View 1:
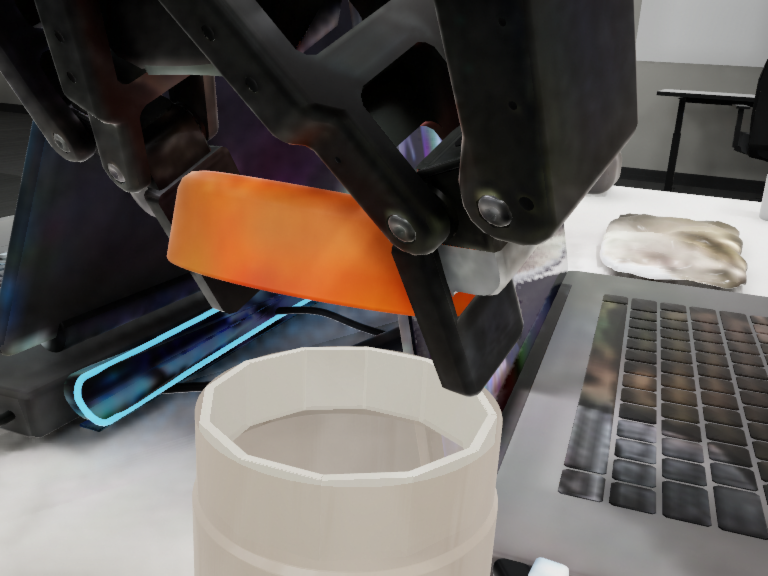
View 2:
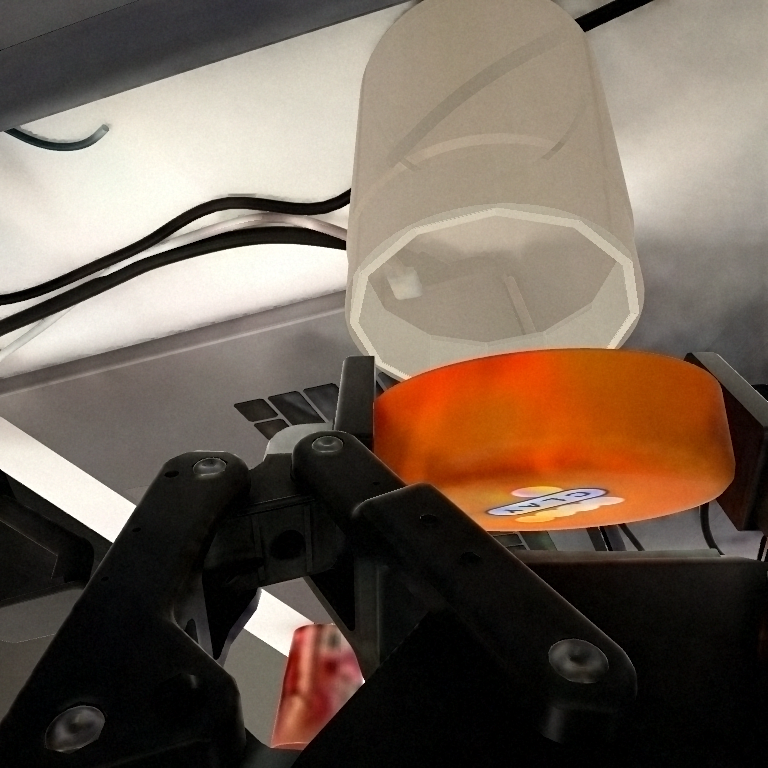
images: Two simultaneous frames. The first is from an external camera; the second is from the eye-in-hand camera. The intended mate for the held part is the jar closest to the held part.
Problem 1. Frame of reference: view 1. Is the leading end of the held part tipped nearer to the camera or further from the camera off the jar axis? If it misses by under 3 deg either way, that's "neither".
nearer
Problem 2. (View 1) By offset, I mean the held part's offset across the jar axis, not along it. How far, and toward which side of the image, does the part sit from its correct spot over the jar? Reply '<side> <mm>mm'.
left 4.4mm
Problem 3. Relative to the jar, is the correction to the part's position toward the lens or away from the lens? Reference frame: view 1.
Toward the lens
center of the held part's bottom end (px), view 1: (333, 285)
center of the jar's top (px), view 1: (348, 401)
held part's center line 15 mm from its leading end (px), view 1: (345, 218)
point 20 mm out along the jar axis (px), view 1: (352, 315)
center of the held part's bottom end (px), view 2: (536, 414)
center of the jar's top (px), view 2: (491, 317)
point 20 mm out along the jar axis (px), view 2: (495, 390)
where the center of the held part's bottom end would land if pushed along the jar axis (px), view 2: (527, 326)
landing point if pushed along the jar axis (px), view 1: (329, 385)
